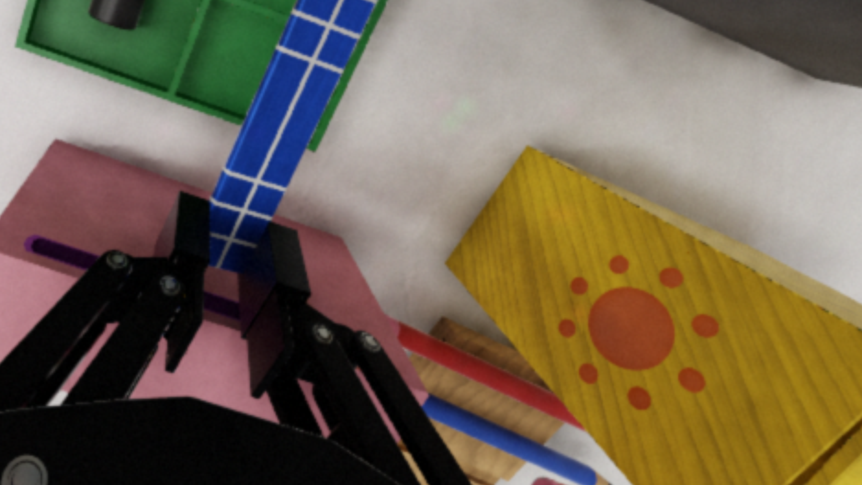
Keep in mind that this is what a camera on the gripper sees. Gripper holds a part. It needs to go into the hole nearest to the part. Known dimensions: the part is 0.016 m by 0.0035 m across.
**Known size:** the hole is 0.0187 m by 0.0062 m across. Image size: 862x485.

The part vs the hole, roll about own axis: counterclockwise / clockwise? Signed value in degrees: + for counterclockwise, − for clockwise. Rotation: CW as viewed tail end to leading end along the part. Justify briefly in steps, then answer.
Across its leading end, its midline runs from (184, 258) to (244, 273)
Matched to the hole, that would run from (184, 255) to (245, 276)
So it's rolled about 8° counterclockwise
=> 8
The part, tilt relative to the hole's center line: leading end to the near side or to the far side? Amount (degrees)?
1° to the near side
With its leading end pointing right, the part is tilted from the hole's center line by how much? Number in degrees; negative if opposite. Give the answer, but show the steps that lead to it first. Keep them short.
Leading end at (214, 265)
50 mm back along its center line: (300, 79)
If it were straight, that would be at (299, 79)
The difference has a component of 1.1 px right
At about 4.7 px/mm, that's 1.1 / 4.7 = 0.2 mm
Its tail end leans asin(0.2 / 50) = 0° that way
=> 0
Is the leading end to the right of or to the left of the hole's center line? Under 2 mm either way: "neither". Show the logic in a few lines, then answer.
Leading end at (214, 265), hole at (212, 302)
Gap along the axis ≈ 10.9 mm
Pushed straight in, it lands at (199, 300)
Its miss has a component of 13.0 px left
Scale that way ≈ 4.1 px/mm
Offset = 13.0 / 4.1 = 3.2 mm
=> Left
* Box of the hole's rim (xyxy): [177, 285, 247, 319]
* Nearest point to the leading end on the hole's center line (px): (228, 267)
